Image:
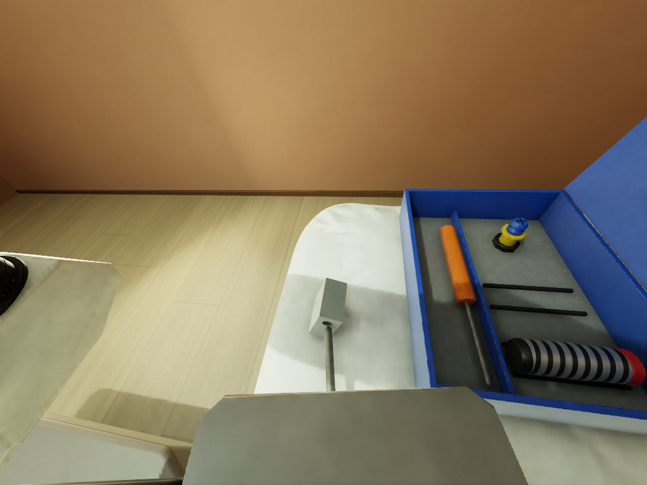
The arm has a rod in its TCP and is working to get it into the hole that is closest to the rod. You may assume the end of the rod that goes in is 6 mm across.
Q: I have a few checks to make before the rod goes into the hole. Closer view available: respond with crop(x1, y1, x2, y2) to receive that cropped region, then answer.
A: crop(260, 280, 360, 380)
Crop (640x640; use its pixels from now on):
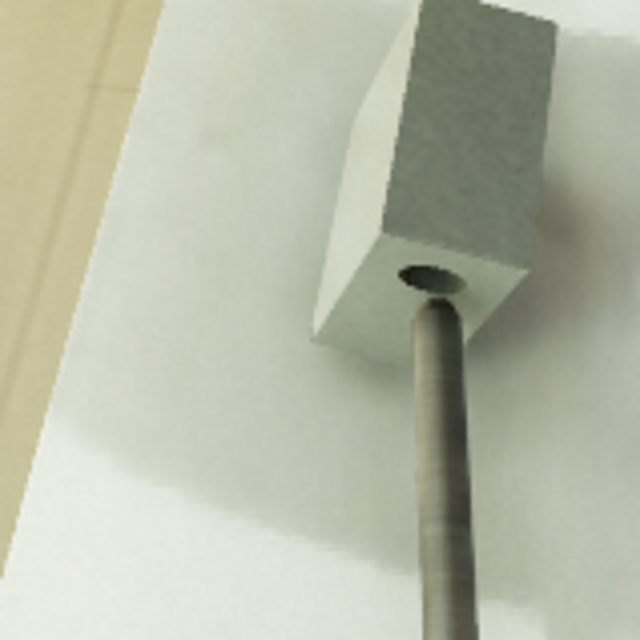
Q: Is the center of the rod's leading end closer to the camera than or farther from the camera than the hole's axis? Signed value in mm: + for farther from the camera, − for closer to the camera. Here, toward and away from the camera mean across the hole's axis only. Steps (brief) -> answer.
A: Leading end at (436,303), hole at (432,280)
Gap along the axis ≈ 0.5 mm
Pushed straight in, it lands at (436,298)
Its miss has a component of 17.6 px farther from the camera
Scale that way ≈ 3.18 px/mm
Offset = 17.6 / 3.18 = 5.5 mm
Final answer: 5.5
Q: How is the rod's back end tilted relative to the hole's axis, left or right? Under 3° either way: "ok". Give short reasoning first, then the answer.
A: Leading end at (436,303)
30 mm back along its center line: (448,578)
If it were straight, that would be at (395,575)
The difference has a component of 53.2 px right
At about 9.31 px/mm, that's 53.2 / 9.31 = 5.7 mm
Its back end leans asin(5.7 / 30) = 11° that way, so its leading end points left
Final answer: right
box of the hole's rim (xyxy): [398, 265, 466, 294]
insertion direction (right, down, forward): [0.16, -0.76, 0.64]
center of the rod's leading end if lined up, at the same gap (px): (431,284)
